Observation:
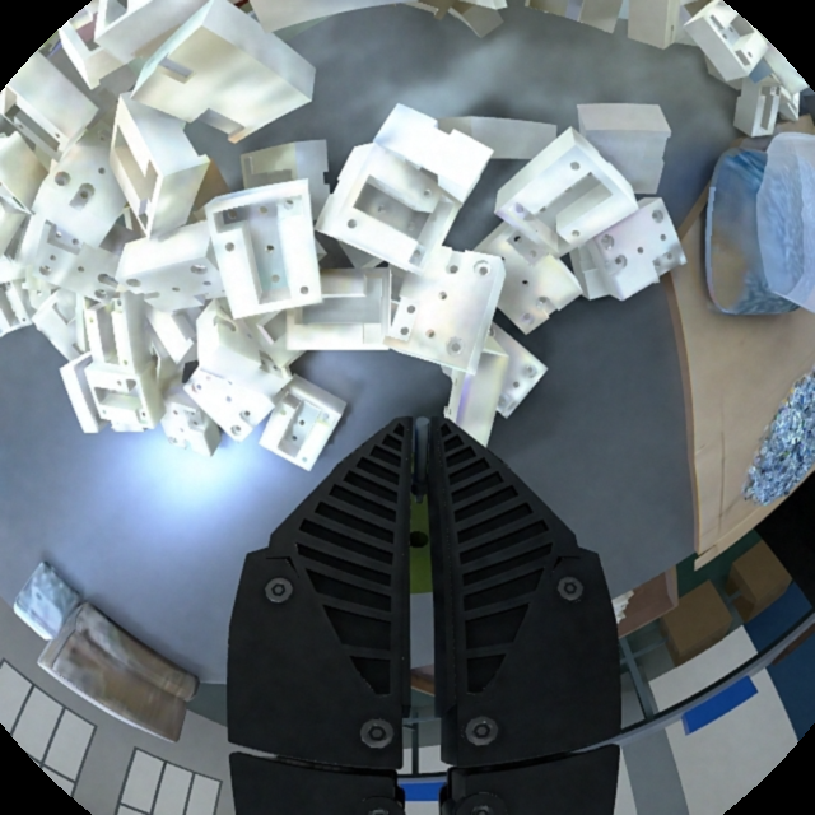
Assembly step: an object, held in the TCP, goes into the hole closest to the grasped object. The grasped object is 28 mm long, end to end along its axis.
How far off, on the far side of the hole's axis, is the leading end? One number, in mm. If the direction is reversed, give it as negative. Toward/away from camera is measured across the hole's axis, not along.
-6.9

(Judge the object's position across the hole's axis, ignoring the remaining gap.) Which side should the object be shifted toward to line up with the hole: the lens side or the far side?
the far side

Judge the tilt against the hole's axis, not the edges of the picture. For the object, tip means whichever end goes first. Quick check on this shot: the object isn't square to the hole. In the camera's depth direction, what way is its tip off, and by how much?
Away from the camera, 6°

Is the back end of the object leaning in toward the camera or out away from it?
toward

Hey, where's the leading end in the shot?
[418, 500]

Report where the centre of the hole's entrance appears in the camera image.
[417, 539]

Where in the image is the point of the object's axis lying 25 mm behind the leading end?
[422, 431]

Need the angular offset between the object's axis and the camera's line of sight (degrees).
43 degrees

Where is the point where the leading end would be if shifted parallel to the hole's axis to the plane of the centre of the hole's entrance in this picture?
[416, 554]

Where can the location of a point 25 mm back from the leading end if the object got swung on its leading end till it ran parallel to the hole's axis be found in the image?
[422, 425]
